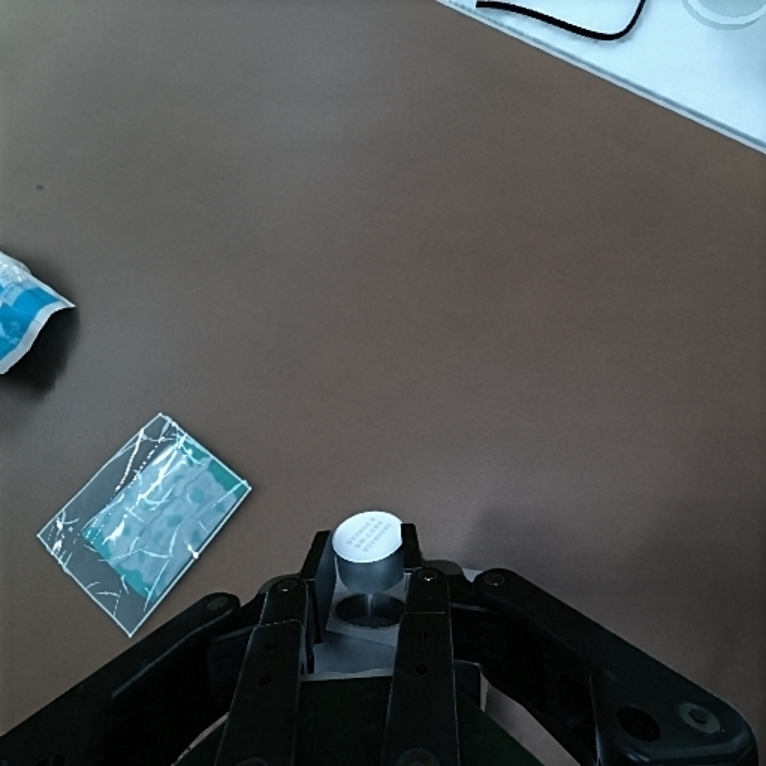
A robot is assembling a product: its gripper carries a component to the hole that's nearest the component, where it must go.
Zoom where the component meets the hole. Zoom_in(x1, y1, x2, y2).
zoom_in(290, 470, 450, 630)
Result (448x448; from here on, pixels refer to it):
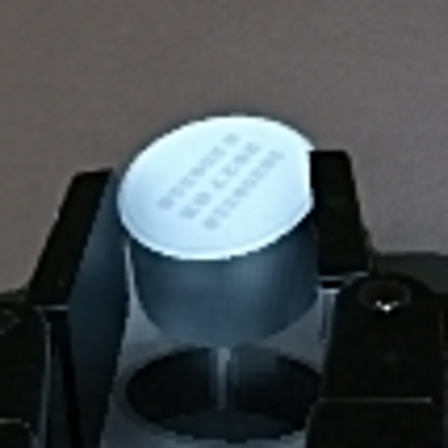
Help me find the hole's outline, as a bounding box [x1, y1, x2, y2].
[125, 347, 333, 441]
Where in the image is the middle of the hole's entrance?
[229, 390]
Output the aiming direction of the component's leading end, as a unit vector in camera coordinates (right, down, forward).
[0.12, 0.95, 0.29]
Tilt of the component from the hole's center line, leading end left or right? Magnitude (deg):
Right, 9.4°
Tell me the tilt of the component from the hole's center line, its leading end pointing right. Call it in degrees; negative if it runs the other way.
9.4
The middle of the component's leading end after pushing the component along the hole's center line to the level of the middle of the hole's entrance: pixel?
[228, 390]
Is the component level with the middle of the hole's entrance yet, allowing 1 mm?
No
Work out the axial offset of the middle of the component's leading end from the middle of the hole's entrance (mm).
17.6 mm
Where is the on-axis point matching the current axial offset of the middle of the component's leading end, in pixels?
[234, 264]
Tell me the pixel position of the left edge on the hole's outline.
[126, 386]
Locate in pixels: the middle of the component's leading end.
[233, 264]
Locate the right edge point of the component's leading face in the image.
[331, 254]
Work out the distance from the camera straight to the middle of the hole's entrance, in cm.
17.9 cm
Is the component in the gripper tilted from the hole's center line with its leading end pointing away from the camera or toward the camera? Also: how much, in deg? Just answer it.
Away, 26.1°
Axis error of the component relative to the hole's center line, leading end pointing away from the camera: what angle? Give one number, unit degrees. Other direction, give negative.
26.1
